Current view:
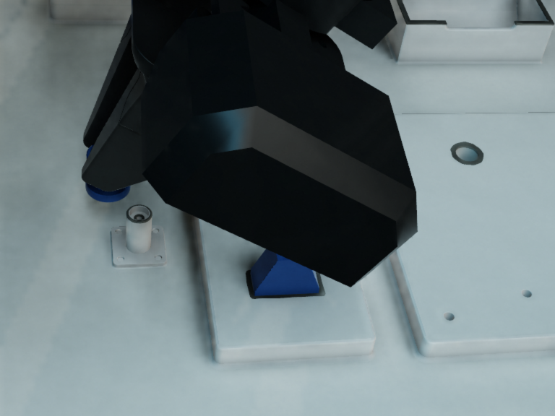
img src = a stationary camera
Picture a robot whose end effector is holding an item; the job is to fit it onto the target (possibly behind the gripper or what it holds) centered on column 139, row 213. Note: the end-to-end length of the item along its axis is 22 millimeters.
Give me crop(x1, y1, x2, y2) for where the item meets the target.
crop(30, 130, 180, 280)
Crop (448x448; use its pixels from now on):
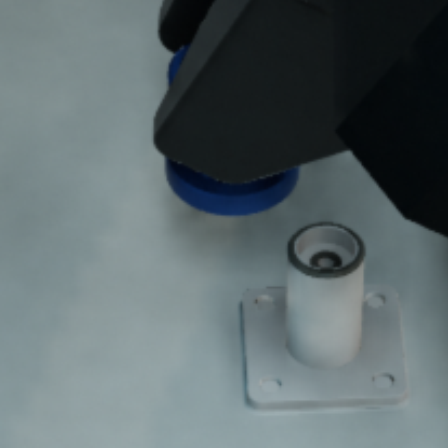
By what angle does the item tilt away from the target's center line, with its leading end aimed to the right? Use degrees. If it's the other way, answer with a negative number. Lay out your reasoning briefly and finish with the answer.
Leading end at [232, 172]
10 mm back along its center line: [232, 104]
If it were straight, that would be at [232, 105]
The difference has a component of 0.3 px to the left
At about 9.55 px/mm, that's 0.3 / 9.55 = 0.0 mm
Its back end leans asin(0.0 / 10) = 0° that way
So: 0
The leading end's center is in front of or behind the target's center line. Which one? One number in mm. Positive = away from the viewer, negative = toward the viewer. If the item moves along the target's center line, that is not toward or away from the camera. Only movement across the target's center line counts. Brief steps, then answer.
Leading end at [232, 172], target at [326, 247]
Gap along the axis ≈ 4.8 mm
Pushed straight on, it lands at [232, 203]
Its miss has a component of 42.6 px away from the viewer
Scale that way ≈ 6.45 px/mm
Offset = 42.6 / 6.45 = 6.6 mm
So: 6.6
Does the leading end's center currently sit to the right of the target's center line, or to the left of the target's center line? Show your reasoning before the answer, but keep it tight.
Leading end at [232, 172], target at [326, 247]
Gap along the axis ≈ 4.8 mm
Pushed straight on, it lands at [232, 203]
Its miss has a component of 94.2 px to the left
Scale that way ≈ 9.28 px/mm
Offset = 94.2 / 9.28 = 10.2 mm
So: Left
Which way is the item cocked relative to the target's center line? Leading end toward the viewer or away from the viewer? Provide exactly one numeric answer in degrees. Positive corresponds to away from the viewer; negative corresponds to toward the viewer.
0
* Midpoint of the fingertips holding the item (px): [202, 117]
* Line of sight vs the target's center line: 45 degrees
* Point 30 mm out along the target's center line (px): [332, 41]
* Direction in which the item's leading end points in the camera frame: [-0.11, 0.71, 0.70]
